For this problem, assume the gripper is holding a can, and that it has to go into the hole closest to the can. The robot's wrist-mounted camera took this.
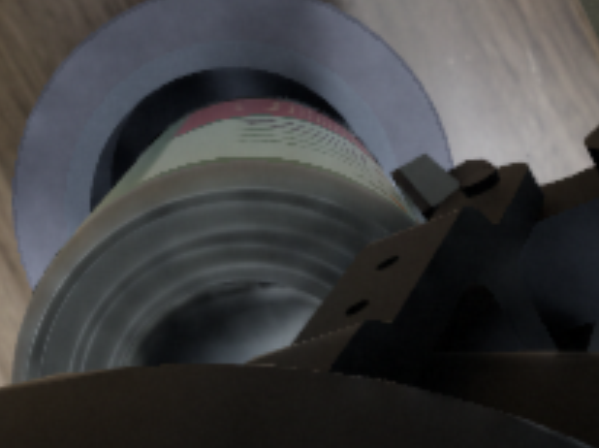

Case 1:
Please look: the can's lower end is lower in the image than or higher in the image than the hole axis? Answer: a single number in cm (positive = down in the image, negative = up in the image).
0.54
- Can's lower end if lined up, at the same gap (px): (233, 214)
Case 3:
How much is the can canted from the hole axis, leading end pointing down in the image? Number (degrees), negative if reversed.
1
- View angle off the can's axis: 13 degrees
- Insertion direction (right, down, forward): [0.02, -0.23, 0.97]
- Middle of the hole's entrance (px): (233, 212)
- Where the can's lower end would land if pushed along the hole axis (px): (256, 234)
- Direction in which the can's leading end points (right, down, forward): [0.04, -0.21, 0.98]
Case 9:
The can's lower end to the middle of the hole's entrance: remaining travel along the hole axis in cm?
Unclear when looking along the axis: probably 0.00 to 1.90 cm. A look from the side would settle it.
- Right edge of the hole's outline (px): (377, 212)
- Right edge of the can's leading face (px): (398, 238)
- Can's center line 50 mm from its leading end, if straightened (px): (258, 303)
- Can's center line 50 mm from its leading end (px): (253, 298)
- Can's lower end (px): (256, 236)
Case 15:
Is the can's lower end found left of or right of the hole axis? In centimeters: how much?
Right, 0.54 cm
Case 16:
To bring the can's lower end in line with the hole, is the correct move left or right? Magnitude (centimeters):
Left, 0.54 cm
